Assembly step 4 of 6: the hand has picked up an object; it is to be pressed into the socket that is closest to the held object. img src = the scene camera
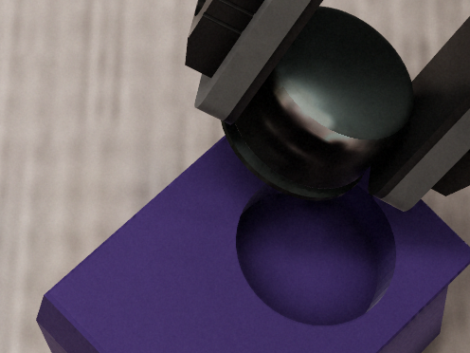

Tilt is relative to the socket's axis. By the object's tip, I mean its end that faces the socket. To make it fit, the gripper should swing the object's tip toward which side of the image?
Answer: Right
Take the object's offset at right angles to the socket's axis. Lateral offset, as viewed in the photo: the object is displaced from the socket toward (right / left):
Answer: Left
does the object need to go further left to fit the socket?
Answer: no
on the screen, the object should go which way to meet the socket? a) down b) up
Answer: a
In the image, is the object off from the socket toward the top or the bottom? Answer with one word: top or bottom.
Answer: top
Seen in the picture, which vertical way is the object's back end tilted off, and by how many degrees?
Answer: Up, 12°
